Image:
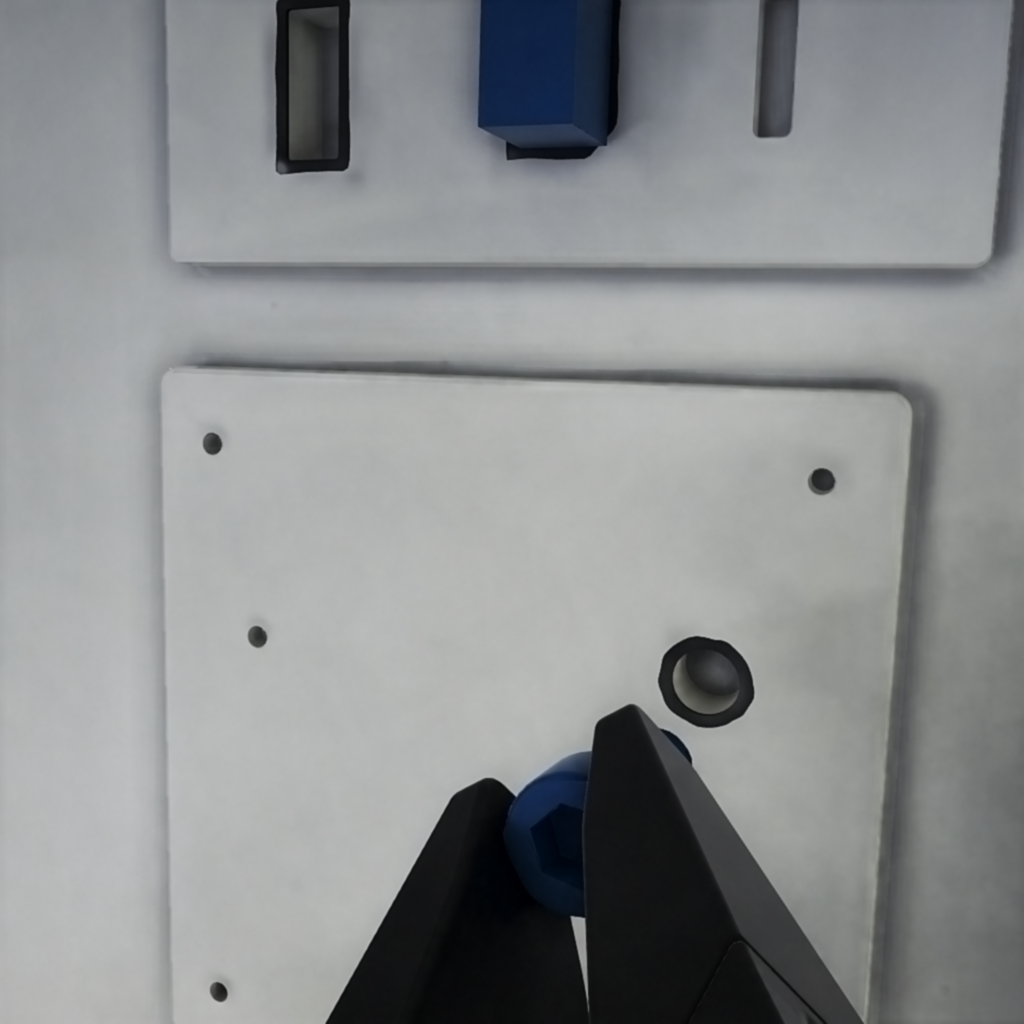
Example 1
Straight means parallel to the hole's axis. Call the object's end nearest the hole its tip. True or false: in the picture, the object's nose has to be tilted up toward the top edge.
True
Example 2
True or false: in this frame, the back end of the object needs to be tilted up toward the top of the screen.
False
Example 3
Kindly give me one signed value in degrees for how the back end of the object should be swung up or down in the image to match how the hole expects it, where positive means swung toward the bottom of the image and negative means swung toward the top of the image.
+4°
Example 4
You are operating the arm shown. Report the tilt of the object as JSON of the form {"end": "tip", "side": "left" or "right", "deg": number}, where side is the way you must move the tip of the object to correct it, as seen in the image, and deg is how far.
{"end": "tip", "side": "left", "deg": 2}
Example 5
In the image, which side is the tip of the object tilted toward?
Right
